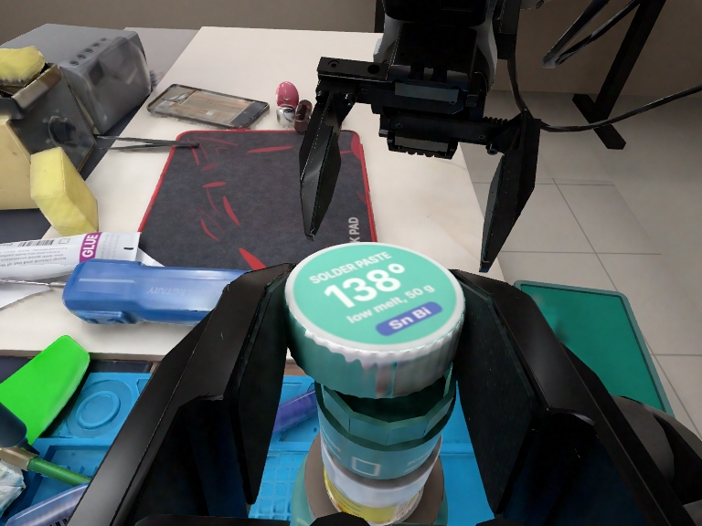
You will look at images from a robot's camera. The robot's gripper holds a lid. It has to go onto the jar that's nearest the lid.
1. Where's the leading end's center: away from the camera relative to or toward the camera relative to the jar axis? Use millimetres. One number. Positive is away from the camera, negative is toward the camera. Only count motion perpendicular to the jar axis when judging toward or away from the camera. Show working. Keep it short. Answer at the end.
Leading end at [370, 330], jar at [388, 359]
Gap along the axis ≈ 6.6 mm
Pushed straight on, it lands at [369, 346]
Its miss has a component of 10.2 px away from the camera
Scale that way ≈ 3.71 px/mm
Offset = 10.2 / 3.71 = 2.7 mm
Answer: 2.7

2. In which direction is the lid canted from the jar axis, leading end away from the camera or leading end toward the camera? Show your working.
Leading end at [370, 330]
10 mm back along its center line: [373, 295]
If it were straight, that would be at [373, 302]
The difference has a component of 7.9 px away from the camera
At about 3.72 px/mm, that's 7.9 / 3.72 = 2.1 mm
Its tail end leans asin(2.1 / 10) = 12° that way, so its leading end points toward the camera
Answer: Toward
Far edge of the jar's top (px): [394, 304]
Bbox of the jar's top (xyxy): [317, 303, 458, 430]
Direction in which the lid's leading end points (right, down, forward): [-0.04, 0.83, 0.56]
